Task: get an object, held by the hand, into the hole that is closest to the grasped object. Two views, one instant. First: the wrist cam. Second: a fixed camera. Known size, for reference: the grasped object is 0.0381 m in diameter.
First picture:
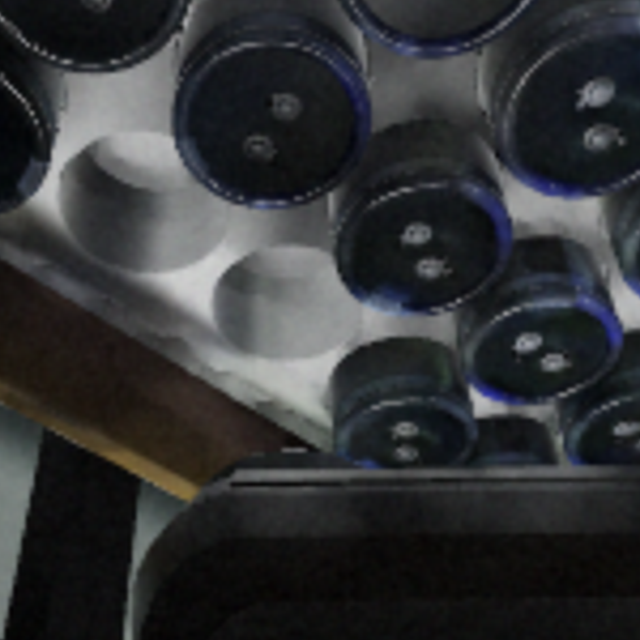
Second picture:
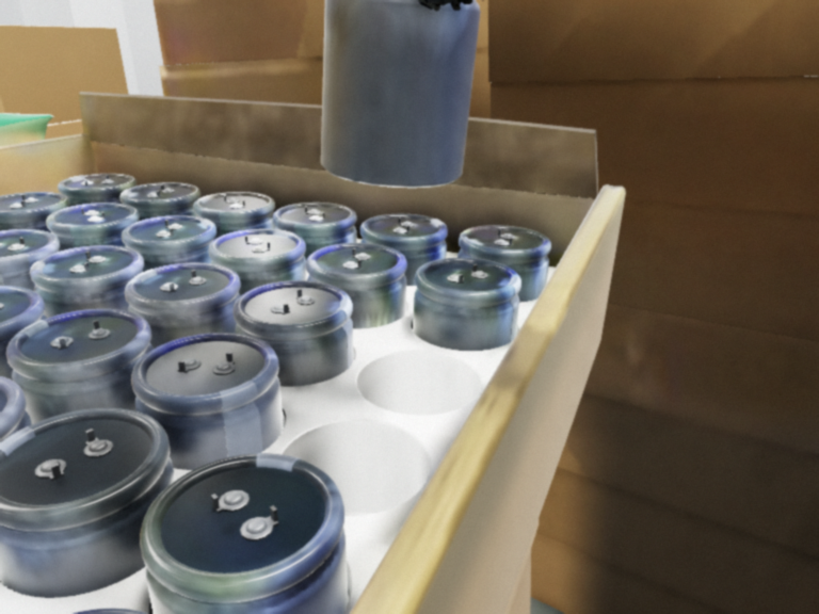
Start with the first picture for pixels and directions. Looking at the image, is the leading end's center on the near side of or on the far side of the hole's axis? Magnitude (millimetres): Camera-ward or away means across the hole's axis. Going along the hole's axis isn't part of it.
9.8 mm to the near side
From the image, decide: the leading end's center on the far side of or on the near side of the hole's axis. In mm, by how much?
9.8 mm to the near side
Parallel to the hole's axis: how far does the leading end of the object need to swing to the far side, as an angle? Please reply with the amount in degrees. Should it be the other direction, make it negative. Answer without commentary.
4
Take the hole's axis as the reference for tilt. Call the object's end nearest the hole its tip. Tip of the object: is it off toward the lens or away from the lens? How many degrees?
Toward the lens, 4°
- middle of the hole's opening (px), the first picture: (288, 307)
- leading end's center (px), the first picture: (293, 501)
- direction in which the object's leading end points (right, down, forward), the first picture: [0.01, -0.80, 0.60]
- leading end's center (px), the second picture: (391, 170)
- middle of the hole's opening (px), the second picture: (418, 379)
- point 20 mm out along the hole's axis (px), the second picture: (420, 323)
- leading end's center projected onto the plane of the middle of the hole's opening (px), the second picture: (390, 385)
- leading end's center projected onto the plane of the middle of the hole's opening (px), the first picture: (288, 278)
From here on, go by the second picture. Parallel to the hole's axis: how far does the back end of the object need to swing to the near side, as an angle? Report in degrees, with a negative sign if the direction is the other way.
1
